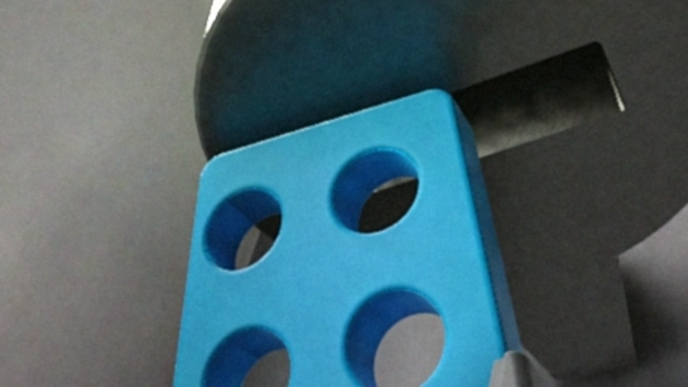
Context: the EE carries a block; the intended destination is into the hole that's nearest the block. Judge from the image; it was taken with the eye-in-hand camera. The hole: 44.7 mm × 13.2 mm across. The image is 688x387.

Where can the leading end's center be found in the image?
(329, 136)

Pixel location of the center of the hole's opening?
(460, 127)

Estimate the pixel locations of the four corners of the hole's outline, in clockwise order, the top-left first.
(304, 145), (599, 39), (627, 109), (343, 202)

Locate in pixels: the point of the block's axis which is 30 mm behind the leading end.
(341, 341)

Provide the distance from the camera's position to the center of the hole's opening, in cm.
12.4 cm

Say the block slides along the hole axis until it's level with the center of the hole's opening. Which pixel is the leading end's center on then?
(330, 123)

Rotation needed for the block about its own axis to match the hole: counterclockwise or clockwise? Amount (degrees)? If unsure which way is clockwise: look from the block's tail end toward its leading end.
Counterclockwise, 1 degree

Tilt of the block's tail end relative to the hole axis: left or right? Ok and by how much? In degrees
Right, 5 degrees

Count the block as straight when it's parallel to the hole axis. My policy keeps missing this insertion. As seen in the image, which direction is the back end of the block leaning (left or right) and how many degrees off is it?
Right, 5 degrees

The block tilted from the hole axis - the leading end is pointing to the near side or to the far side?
Near side

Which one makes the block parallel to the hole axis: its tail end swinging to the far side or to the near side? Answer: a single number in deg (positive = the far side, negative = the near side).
-14

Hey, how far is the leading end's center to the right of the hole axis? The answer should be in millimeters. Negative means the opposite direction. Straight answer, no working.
-18.9
